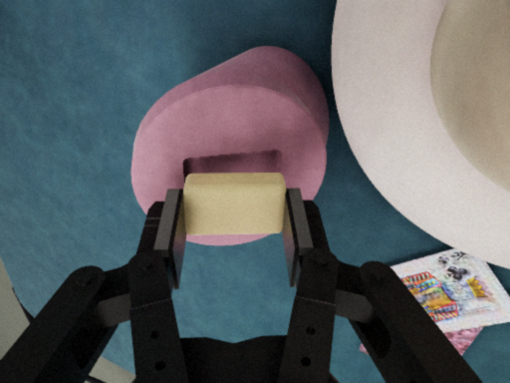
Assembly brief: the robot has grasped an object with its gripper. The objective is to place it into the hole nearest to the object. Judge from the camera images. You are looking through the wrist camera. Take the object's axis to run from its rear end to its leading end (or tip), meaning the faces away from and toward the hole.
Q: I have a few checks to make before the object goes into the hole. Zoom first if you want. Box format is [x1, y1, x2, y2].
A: [150, 70, 360, 280]
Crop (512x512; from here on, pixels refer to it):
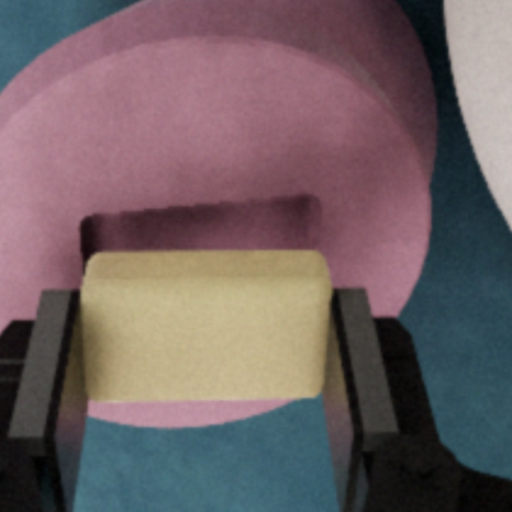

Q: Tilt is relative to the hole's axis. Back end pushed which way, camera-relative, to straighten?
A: Away from the camera.

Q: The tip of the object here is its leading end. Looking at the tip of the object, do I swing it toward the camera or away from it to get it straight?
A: Toward

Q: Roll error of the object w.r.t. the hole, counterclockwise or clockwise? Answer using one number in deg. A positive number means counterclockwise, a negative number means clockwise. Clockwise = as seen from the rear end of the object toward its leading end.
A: -1

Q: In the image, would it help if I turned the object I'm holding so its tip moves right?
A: No

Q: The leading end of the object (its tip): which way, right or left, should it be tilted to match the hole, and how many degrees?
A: Left, 6°

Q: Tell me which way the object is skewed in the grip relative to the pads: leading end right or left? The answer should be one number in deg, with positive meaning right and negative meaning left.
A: 0

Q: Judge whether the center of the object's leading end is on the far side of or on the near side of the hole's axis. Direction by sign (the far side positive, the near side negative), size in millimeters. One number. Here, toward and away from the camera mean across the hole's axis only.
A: 2.7

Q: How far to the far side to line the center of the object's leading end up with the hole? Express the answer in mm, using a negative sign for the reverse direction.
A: -2.7
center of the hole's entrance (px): [202, 263]
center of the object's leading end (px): [205, 304]
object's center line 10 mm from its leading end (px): [206, 332]
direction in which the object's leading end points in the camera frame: [-0.05, -0.48, 0.88]
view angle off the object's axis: 29 degrees
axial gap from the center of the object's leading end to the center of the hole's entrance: 9.0 mm
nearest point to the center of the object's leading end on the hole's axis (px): [209, 292]
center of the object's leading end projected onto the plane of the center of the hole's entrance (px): [199, 275]
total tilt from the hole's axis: 13 degrees
